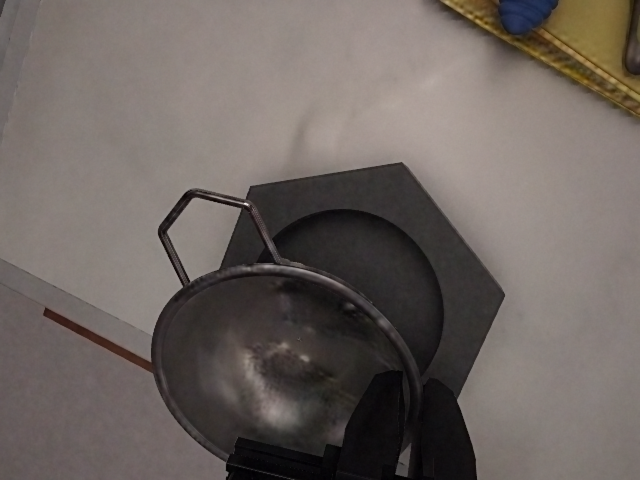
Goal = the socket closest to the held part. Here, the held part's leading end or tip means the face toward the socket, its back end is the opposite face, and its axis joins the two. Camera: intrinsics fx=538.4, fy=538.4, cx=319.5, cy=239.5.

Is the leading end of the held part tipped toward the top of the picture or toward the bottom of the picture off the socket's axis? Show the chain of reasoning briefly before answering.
Leading end at [300, 338]
20 mm back along its center line: [287, 371]
If it were straight, that would be at [284, 351]
The difference has a component of 21.2 px toward the bottom of the picture
At about 2.7 px/mm, that's 21.2 / 2.7 = 7.9 mm
Its back end leans asin(7.9 / 20) = 23° that way, so its leading end points toward the top of the picture
So: up
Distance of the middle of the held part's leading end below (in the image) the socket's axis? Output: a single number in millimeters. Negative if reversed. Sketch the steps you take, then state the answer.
Leading end at [300, 338], socket at [340, 310]
Gap along the axis ≈ 21.7 mm
Pushed straight in, it lands at [314, 327]
Its miss has a component of 18.9 px toward the bottom of the picture
Scale that way ≈ 2.27 px/mm
Offset = 18.9 / 2.27 = 8.3 mm
So: +8.3
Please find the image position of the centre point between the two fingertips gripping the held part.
[408, 401]
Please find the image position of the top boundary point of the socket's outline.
[340, 208]
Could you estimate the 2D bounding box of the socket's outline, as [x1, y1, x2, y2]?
[247, 209, 443, 409]
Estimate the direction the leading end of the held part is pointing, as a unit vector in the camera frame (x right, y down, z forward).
[0.20, -0.44, 0.88]
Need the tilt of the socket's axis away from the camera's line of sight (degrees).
16°
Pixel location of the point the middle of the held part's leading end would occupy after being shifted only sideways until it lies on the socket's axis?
[328, 319]
